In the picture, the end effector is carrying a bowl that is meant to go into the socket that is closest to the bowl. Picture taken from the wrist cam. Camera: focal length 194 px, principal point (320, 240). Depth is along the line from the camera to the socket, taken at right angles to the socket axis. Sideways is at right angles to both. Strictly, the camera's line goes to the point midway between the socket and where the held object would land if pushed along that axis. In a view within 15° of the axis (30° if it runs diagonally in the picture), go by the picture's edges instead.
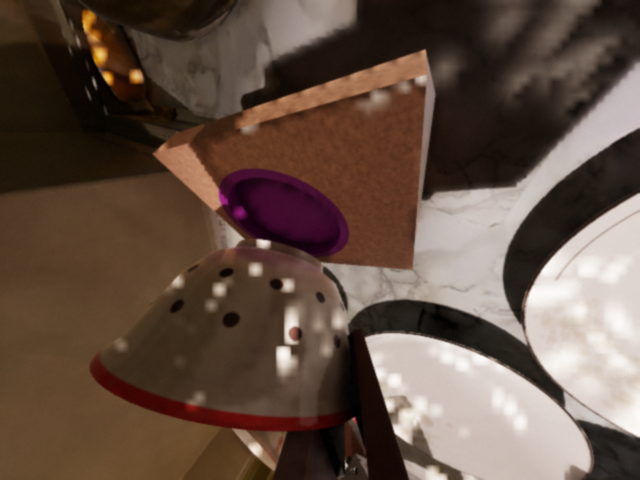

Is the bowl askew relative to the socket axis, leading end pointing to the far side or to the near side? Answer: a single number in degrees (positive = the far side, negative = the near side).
-6
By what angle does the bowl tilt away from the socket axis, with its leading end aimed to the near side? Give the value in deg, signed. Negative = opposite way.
+6
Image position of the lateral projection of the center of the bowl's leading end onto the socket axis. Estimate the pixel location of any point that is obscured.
(271, 251)
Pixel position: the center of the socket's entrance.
(283, 224)
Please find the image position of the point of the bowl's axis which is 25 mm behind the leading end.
(268, 298)
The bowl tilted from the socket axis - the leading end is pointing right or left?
left
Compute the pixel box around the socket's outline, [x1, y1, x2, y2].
[227, 177, 340, 253]
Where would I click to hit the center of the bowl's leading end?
(281, 258)
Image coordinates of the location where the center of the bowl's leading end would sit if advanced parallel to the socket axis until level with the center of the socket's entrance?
(292, 231)
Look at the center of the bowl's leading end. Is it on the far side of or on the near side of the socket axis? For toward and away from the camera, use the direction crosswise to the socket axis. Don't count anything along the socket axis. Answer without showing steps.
far side
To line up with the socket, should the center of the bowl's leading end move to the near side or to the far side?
near side
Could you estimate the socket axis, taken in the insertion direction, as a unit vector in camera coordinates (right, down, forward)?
[0.26, -0.82, 0.51]
